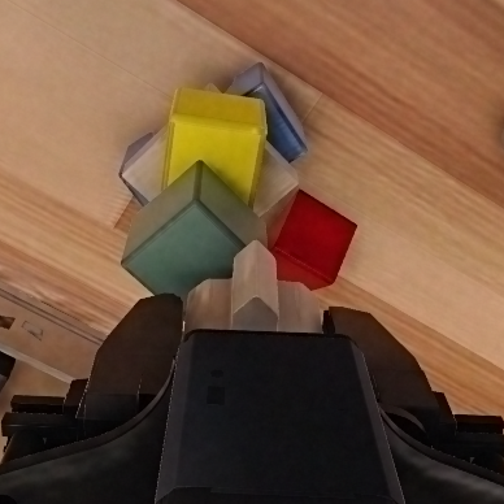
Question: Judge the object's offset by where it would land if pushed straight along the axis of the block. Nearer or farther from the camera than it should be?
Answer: farther
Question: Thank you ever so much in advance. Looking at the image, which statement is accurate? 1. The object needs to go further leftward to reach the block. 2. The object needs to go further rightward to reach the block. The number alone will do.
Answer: 1
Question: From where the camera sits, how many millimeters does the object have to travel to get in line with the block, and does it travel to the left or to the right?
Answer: 15 mm, to the left
